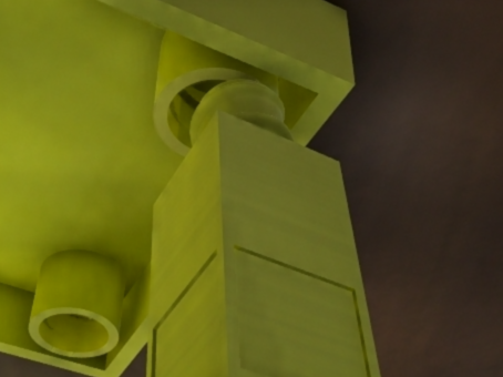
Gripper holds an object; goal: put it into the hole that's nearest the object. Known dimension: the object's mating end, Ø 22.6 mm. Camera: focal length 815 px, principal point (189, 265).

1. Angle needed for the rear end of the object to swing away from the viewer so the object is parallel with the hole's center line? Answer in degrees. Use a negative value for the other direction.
4
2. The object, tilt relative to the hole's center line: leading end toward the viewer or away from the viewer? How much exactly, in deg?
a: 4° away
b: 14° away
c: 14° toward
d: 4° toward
a
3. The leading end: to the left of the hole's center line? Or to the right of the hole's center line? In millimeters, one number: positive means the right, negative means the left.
6
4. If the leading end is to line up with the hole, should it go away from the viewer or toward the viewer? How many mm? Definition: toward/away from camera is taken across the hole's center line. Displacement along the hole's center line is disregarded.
away, 8 mm
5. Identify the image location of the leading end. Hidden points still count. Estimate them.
(239, 113)
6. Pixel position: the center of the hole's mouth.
(215, 118)
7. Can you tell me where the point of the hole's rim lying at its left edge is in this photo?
(166, 117)
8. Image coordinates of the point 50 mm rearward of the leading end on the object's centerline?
(250, 267)
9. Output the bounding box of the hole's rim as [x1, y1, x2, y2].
[167, 79, 265, 153]
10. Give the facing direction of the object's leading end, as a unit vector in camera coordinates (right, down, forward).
[0.00, -0.74, 0.68]
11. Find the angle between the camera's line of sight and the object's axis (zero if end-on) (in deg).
37°
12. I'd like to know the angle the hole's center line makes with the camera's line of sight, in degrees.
42°
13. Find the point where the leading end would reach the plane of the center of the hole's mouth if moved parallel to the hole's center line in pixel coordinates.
(240, 93)
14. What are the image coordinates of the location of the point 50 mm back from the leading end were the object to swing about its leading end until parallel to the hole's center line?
(237, 278)
